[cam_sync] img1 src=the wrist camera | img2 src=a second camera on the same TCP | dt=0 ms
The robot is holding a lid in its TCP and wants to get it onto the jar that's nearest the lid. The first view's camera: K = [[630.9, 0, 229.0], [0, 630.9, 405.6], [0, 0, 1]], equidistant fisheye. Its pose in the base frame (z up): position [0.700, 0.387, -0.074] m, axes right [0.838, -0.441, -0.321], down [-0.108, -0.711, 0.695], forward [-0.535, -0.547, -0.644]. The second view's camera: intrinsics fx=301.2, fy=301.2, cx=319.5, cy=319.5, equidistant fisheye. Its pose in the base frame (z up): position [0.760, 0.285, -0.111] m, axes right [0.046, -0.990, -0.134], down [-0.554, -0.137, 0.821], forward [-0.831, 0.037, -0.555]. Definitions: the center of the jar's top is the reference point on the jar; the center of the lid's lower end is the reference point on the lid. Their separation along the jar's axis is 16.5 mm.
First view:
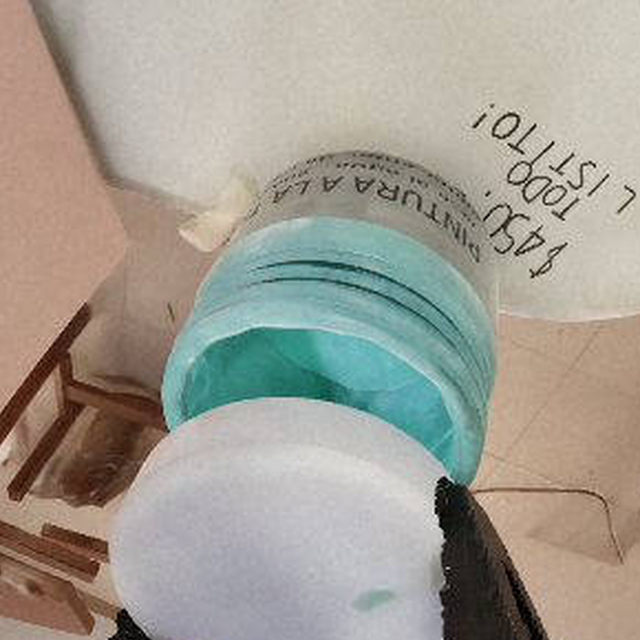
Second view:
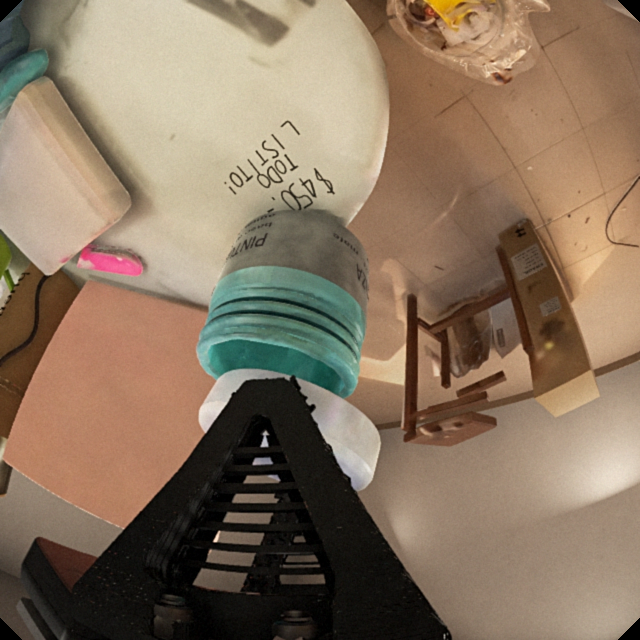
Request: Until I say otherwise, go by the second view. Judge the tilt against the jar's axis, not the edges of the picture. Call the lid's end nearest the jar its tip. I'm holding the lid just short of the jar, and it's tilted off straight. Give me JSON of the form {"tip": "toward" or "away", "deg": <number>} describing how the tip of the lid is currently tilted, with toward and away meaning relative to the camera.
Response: {"tip": "away", "deg": 10}
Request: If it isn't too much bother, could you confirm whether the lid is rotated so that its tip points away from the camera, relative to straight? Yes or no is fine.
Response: Yes
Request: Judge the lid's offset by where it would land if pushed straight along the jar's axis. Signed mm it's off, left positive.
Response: -11.4 mm
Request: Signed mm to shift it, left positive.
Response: 11.4 mm
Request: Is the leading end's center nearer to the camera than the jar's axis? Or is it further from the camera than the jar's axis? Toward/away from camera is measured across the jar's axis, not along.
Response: Further
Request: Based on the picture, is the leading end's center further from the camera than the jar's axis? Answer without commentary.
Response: Yes
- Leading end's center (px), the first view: (297, 545)
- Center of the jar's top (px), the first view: (314, 445)
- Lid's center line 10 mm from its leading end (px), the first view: (289, 581)
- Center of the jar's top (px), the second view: (273, 379)
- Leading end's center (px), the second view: (294, 424)
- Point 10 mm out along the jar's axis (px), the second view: (268, 402)
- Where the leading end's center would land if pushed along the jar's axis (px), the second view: (300, 386)
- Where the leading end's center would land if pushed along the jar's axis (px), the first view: (317, 481)
